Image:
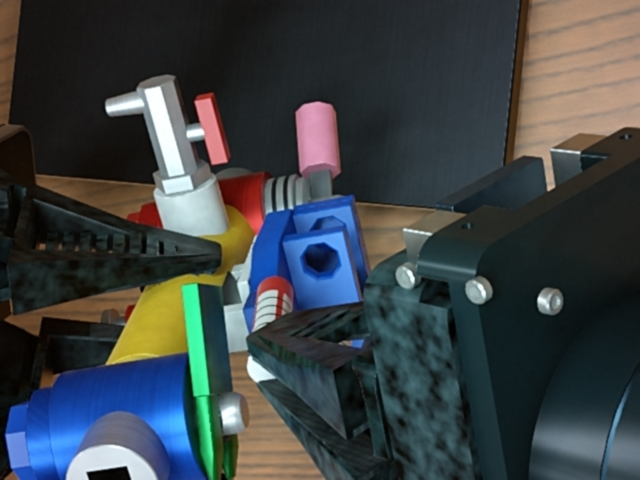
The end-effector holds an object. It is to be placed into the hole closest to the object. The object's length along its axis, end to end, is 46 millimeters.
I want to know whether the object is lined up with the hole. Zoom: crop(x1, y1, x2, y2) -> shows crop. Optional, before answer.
crop(220, 160, 410, 350)
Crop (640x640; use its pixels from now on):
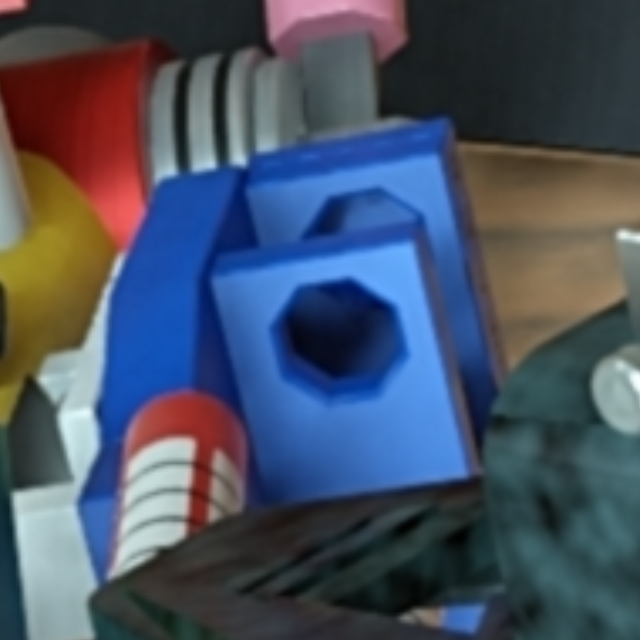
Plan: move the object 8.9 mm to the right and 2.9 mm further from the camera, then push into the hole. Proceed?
No. Swing the object's rear end 5° to the left and 3° further from the camera, pivoting on its leading end. Then make that move, and guide it straight in.
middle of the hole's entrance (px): (339, 341)
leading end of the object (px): (188, 432)
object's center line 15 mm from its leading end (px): (179, 512)
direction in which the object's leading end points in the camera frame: [0.01, -0.35, 0.94]
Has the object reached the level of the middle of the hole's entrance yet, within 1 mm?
no
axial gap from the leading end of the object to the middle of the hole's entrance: 31.6 mm
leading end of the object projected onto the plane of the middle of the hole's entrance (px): (245, 275)
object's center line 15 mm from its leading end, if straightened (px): (157, 516)
